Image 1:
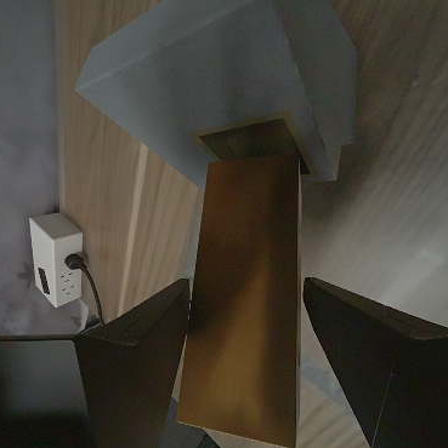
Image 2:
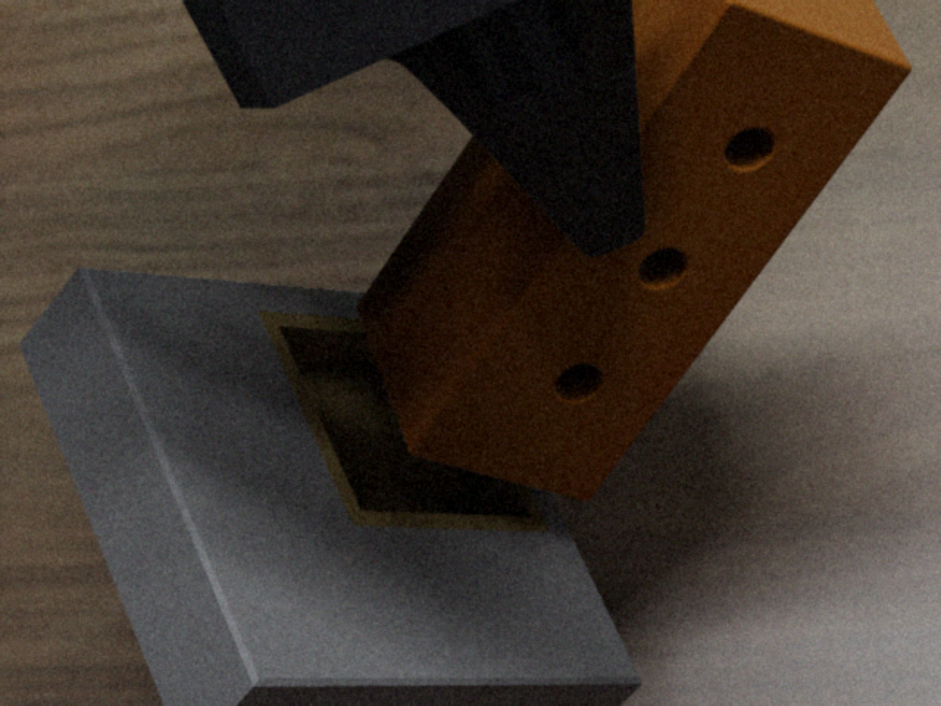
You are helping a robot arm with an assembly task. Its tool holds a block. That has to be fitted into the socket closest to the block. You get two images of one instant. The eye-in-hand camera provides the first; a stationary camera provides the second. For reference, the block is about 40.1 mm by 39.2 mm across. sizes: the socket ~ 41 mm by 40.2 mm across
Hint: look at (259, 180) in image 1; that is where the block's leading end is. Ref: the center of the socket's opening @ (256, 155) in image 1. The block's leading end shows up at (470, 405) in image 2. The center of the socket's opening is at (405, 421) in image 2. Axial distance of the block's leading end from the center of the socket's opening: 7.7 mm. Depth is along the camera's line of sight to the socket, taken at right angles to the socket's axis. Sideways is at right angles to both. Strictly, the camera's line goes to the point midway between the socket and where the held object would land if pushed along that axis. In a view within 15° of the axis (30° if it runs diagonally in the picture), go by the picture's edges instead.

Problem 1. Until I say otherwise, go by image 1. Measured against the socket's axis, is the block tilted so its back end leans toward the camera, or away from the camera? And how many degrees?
Toward, 3 degrees

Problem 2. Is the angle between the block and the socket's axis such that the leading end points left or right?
Left

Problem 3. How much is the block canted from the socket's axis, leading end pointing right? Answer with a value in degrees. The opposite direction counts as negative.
-8

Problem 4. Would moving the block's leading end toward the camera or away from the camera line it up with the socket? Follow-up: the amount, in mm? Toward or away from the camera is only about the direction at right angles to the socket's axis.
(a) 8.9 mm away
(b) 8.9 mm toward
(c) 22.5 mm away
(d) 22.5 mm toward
b

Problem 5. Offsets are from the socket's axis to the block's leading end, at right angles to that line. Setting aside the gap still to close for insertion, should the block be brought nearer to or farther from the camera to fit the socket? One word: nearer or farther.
nearer

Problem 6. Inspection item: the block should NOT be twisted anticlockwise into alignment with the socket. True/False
False

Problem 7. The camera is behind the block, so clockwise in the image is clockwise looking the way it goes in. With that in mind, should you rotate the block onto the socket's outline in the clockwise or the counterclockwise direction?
Rotate it in the counterclockwise direction.

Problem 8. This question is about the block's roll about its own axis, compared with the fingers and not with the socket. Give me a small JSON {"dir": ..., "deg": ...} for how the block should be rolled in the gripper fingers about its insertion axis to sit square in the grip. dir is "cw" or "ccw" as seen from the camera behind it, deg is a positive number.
{"dir": "cw", "deg": 19}

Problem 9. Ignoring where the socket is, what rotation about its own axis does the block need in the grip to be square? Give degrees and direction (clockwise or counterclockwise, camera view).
19° clockwise
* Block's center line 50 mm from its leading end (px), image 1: (253, 279)
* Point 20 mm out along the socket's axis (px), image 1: (248, 193)
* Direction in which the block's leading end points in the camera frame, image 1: [0.09, -0.96, 0.28]
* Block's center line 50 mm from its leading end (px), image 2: (616, 201)
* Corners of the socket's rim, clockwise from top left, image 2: (278, 326), (445, 339), (530, 516), (361, 510)
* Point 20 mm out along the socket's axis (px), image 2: (465, 354)
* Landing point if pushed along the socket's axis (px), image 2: (447, 430)
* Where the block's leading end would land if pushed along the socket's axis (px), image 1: (261, 166)

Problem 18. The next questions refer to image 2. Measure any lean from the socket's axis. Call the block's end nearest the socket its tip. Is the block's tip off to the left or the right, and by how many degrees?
The right, 6°

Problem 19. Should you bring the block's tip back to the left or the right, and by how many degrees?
The left, 6°

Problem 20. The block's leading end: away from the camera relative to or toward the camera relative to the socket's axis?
Away
